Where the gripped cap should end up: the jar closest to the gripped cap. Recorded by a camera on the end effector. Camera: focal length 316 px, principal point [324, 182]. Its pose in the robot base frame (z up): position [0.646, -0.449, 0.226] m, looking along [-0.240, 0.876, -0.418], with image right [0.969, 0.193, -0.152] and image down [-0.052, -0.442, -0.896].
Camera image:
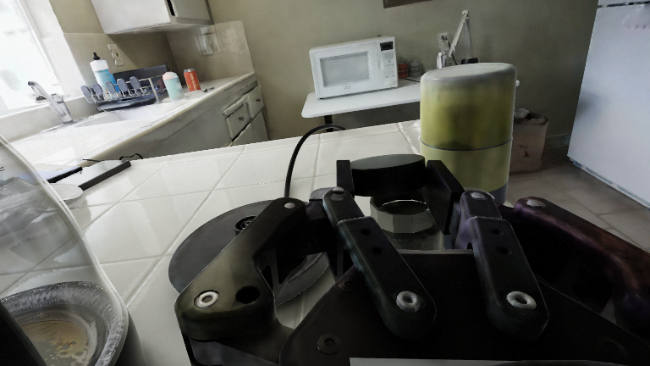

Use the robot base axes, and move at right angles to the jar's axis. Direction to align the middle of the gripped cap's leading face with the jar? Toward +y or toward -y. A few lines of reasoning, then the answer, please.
Move to the right ≈ 9.8 mm, along [1.00, 0.03, 0.00]
Move away from the viewer ≈ 2.7 mm, along [-0.03, 1.00, 0.00]
y: 9.8 × 0.03 + 2.7 × 1.0 = 3.0 mm
Final answer: +y
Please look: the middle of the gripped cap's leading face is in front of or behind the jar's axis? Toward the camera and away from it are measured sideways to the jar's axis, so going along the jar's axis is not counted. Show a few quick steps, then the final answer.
Leading end at [385, 186], jar at [403, 197]
Gap along the axis ≈ 9.3 mm
Pushed straight on, it lands at [386, 200]
Its miss has a component of 2.3 px toward the viewer
Scale that way ≈ 0.86 px/mm
Offset = 2.3 / 0.86 = 2.7 mm
Final answer: in front
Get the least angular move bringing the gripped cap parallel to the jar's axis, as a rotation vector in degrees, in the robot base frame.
[13, 2, 0]
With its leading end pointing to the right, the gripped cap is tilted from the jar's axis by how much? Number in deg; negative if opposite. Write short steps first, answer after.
Leading end at [385, 186]
10 mm back along its center line: [383, 168]
If it were straight, that would be at [383, 169]
The difference has a component of 0.6 px to the left
At about 1.86 px/mm, that's 0.6 / 1.86 = 0.3 mm
Its rear end leans asin(0.3 / 10) = 2° that way, so its leading end points to the right
Final answer: 2
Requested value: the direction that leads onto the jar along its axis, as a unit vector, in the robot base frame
[0.00, 0.00, -1.00]
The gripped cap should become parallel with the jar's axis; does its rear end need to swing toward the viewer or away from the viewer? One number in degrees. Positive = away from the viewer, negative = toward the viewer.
-13
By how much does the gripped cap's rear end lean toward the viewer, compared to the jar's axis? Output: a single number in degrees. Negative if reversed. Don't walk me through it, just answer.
-13
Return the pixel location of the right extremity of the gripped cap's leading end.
[426, 182]
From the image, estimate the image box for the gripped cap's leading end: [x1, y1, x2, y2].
[345, 177, 426, 197]
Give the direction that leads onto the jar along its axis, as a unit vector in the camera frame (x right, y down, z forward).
[0.15, 0.90, 0.42]
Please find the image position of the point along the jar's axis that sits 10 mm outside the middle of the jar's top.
[402, 181]
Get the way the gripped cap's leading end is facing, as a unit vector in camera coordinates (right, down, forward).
[0.14, 0.97, 0.21]
